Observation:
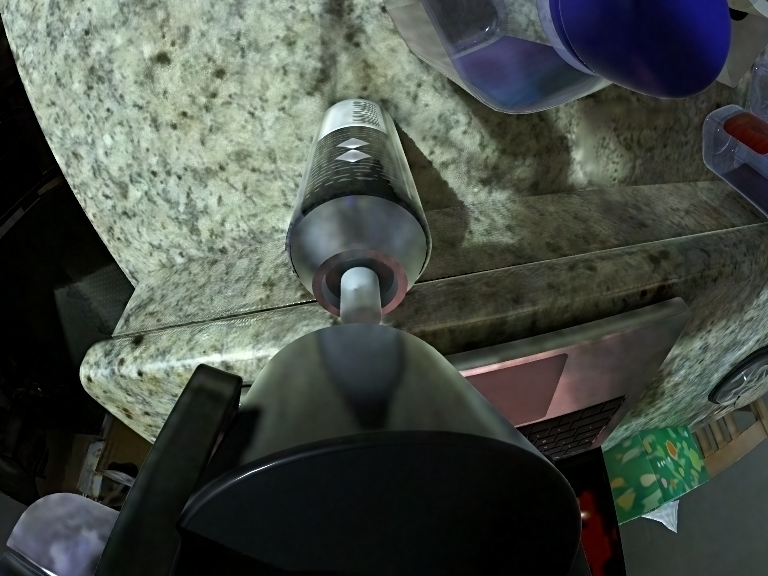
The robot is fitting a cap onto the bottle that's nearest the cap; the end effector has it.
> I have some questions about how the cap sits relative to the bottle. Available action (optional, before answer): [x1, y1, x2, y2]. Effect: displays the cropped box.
[180, 216, 540, 576]
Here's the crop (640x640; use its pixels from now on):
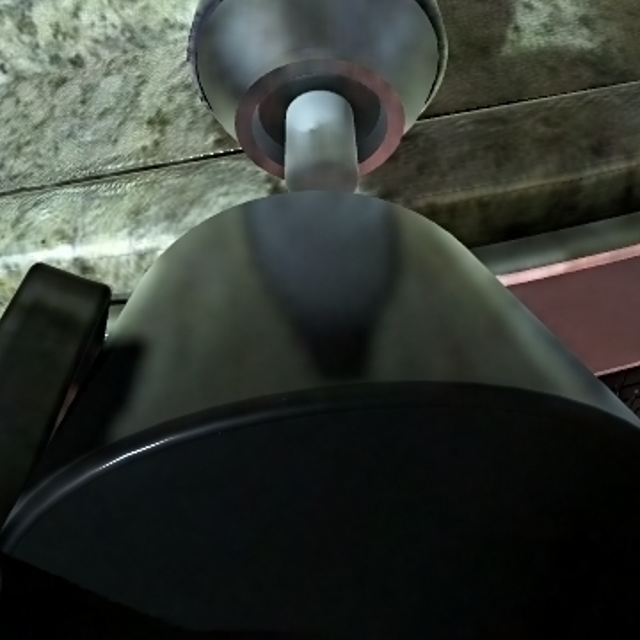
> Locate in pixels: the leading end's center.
(317, 387)
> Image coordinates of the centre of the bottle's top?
(322, 187)
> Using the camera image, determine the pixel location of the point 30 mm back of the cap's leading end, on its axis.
(343, 547)
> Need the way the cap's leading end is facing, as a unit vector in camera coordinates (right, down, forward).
[-0.13, -0.10, 0.99]
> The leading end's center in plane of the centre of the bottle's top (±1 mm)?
no
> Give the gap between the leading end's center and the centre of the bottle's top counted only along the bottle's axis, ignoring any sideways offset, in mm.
35 mm
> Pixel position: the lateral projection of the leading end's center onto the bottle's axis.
(332, 388)
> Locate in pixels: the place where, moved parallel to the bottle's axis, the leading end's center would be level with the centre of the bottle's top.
(310, 185)
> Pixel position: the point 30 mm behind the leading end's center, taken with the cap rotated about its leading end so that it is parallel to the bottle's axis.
(330, 624)
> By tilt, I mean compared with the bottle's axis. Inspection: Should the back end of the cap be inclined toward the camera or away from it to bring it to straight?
The back end should be inclined 37.0° away from the camera.
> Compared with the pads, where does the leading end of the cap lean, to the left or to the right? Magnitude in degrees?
right, 0.8°
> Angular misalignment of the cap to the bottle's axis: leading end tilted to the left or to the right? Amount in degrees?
left, 3.3°
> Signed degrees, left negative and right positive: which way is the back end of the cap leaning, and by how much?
+3.3°
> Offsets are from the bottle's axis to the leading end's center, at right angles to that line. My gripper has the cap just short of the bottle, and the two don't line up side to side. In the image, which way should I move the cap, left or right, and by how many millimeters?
Right, 2 mm
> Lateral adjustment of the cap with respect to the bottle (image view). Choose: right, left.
Right
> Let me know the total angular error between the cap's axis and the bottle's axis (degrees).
37.1°
